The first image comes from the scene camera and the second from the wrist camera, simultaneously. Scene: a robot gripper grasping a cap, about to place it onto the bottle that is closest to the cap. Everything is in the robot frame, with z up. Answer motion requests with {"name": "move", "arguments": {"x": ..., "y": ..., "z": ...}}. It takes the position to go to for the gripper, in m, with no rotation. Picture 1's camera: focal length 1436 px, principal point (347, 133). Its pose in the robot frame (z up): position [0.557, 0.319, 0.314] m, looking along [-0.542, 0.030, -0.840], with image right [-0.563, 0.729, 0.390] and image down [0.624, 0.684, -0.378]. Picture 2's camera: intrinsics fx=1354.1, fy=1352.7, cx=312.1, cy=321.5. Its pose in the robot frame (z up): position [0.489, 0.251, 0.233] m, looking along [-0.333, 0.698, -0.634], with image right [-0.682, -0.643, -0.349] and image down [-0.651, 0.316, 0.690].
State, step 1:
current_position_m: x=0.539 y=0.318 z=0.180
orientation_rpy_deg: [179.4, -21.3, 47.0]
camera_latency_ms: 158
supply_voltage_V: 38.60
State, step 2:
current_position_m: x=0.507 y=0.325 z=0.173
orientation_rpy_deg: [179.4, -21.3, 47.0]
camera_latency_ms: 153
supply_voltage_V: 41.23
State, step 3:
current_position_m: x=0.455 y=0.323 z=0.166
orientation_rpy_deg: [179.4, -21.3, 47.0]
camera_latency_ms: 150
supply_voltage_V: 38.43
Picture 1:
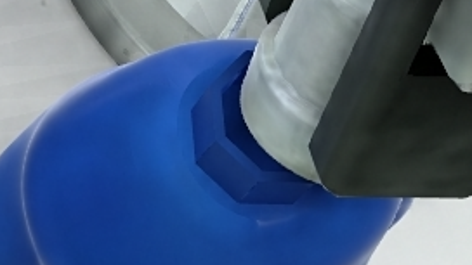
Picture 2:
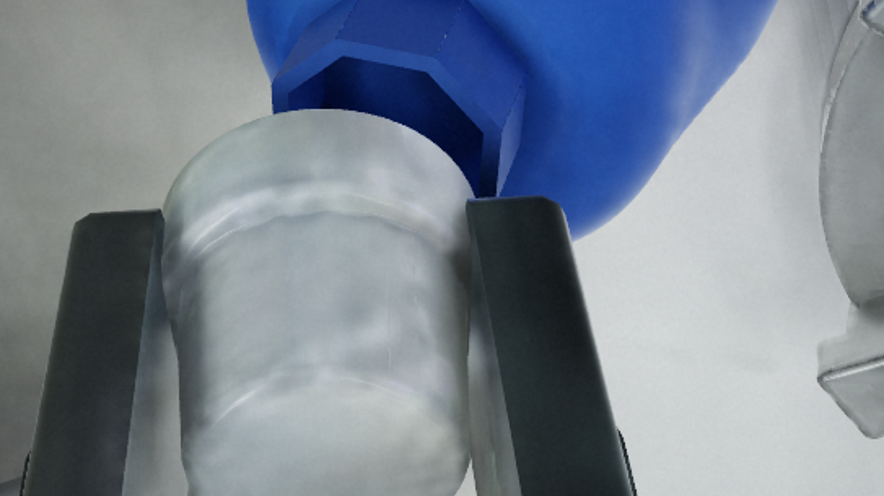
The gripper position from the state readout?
x=0.455 y=0.323 z=0.166
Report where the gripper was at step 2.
x=0.507 y=0.325 z=0.173
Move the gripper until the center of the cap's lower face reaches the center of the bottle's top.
{"name": "move", "arguments": {"x": 0.456, "y": 0.318, "z": 0.160}}
